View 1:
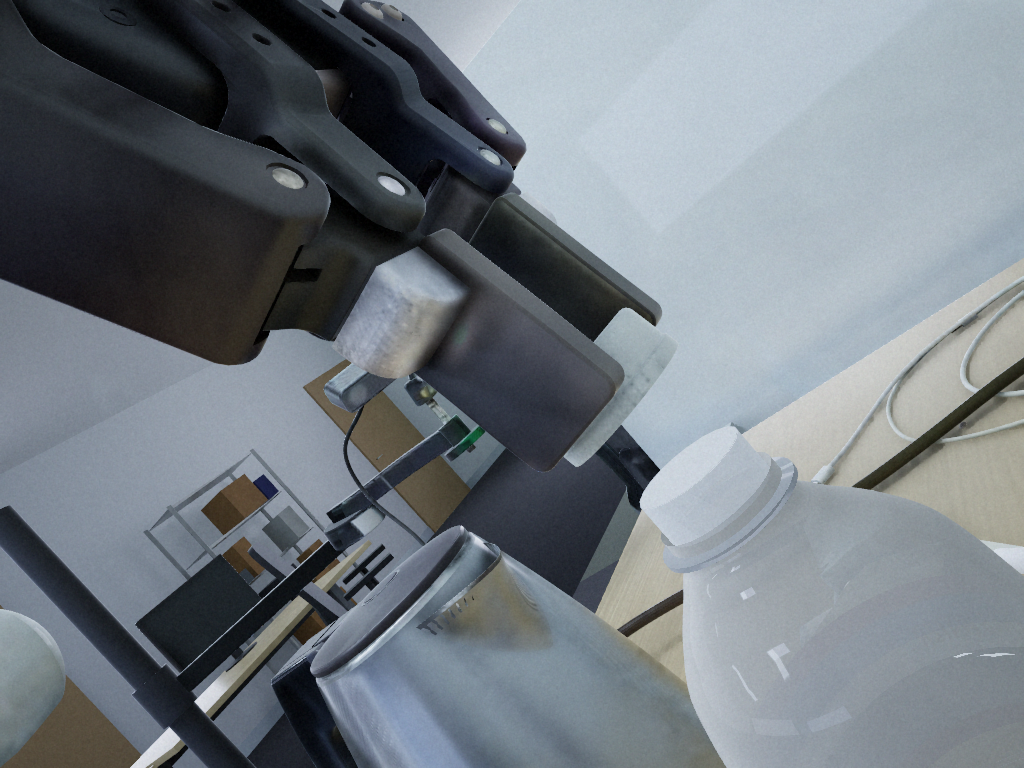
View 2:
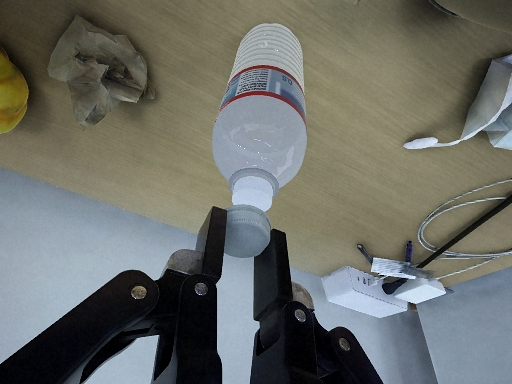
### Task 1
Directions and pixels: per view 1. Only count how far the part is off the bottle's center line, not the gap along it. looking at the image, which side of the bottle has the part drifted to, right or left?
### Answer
left

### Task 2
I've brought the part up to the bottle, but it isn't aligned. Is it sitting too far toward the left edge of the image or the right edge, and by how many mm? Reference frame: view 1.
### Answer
The left edge, 0.8 mm

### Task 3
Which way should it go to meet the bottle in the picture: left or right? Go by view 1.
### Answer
Right

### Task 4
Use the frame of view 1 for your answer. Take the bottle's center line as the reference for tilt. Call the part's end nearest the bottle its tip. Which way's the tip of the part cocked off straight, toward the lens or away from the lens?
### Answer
Toward

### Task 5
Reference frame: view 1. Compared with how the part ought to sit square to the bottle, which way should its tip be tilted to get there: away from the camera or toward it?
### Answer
Away from the camera

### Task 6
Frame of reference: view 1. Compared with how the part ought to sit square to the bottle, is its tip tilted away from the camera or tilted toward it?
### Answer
Toward it

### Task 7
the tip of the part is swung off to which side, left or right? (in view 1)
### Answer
right

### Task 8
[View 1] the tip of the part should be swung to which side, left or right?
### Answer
left

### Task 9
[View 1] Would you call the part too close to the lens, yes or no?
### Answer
Yes

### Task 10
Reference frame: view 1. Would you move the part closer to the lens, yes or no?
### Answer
No
